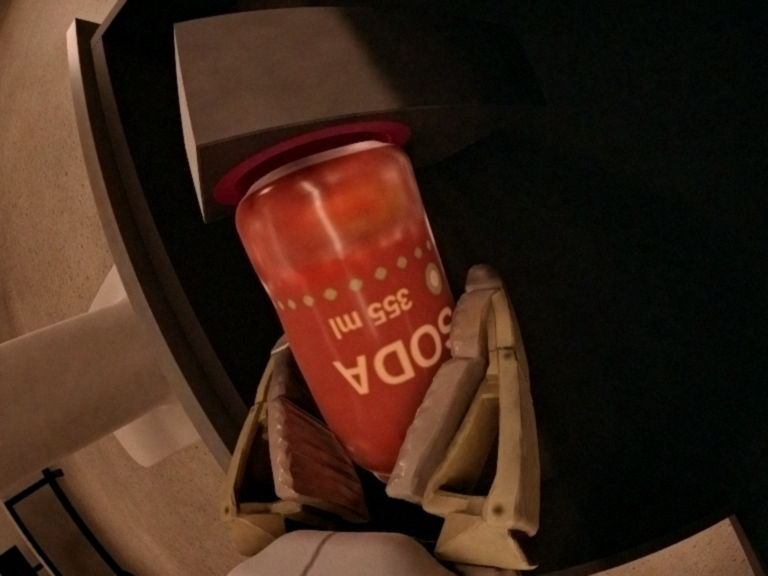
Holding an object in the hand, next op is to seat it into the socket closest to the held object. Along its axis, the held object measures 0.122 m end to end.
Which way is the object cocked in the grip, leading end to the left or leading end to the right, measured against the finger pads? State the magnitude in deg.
Right, 1°
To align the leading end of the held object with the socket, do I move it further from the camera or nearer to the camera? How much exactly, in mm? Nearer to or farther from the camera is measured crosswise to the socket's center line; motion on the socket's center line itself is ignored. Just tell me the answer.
Further, 16 mm
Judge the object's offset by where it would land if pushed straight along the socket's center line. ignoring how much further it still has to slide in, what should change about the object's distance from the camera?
make it farther
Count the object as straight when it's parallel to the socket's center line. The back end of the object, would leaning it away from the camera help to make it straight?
No
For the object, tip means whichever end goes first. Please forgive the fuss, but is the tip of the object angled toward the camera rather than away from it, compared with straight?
Yes
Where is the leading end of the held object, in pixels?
[313, 167]
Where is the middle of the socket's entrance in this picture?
[313, 167]
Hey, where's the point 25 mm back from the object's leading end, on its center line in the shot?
[337, 231]
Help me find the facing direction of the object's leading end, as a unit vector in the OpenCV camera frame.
[-0.35, -0.92, -0.19]
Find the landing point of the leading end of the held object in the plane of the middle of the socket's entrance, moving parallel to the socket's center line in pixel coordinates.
[309, 156]
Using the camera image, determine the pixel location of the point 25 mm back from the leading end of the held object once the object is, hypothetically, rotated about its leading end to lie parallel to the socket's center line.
[334, 232]
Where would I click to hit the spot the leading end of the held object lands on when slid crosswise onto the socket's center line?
[316, 177]
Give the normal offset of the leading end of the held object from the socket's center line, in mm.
16 mm
